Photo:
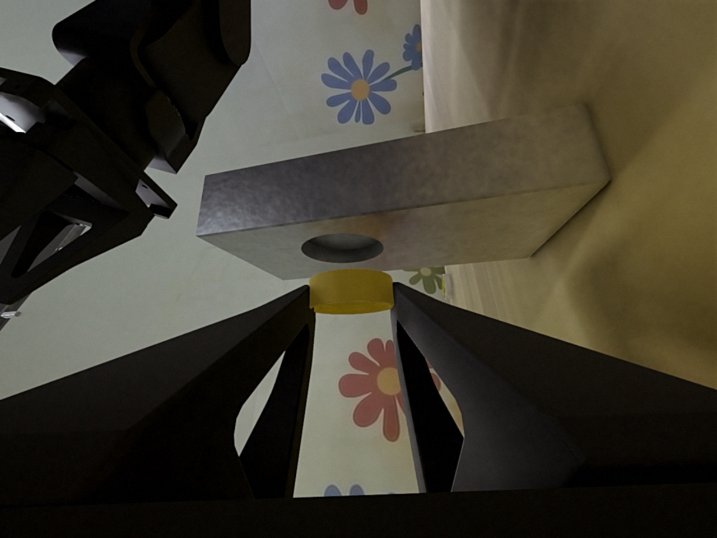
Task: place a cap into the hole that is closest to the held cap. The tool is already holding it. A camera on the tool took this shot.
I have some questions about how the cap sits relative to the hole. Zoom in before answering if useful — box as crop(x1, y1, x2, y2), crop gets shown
crop(260, 180, 430, 350)
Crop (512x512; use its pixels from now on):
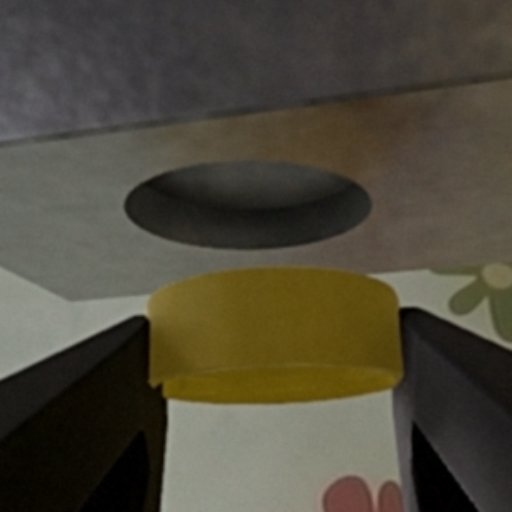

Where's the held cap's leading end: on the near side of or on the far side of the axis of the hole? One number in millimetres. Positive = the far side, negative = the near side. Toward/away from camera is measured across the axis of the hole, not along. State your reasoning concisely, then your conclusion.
Leading end at (272, 299), hole at (249, 211)
Gap along the axis ≈ 11.7 mm
Pushed straight in, it lands at (270, 205)
Its miss has a component of 5.7 px to the near side
Scale that way ≈ 2.98 px/mm
Offset = 5.7 / 2.98 = 1.9 mm
Answer: -1.9

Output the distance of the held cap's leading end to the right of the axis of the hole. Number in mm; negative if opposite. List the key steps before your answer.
Leading end at (272, 299), hole at (249, 211)
Gap along the axis ≈ 11.7 mm
Pushed straight in, it lands at (270, 205)
Its miss has a component of 21.7 px right
Scale that way ≈ 8.24 px/mm
Offset = 21.7 / 8.24 = 2.6 mm
Answer: 2.6

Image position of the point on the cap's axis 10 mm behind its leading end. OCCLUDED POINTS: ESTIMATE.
(275, 385)

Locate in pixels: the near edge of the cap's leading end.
(273, 262)

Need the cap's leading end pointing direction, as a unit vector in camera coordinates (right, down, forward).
[-0.04, -0.96, 0.29]

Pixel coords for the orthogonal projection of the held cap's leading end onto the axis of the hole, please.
(250, 304)

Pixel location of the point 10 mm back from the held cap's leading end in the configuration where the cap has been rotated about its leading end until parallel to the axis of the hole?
(274, 385)
